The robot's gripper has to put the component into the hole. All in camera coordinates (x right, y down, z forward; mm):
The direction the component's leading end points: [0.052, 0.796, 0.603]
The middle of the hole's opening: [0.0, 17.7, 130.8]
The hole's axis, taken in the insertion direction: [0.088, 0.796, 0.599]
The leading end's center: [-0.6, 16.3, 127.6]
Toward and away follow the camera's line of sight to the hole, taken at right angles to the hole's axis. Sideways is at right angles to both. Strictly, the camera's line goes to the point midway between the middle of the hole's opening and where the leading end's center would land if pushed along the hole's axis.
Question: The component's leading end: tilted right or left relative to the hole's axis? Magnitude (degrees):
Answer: 2 degrees left
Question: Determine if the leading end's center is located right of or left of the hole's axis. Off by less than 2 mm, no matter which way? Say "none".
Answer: none
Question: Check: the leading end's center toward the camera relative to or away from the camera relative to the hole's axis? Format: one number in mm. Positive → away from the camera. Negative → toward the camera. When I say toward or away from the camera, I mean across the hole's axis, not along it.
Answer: -1.6
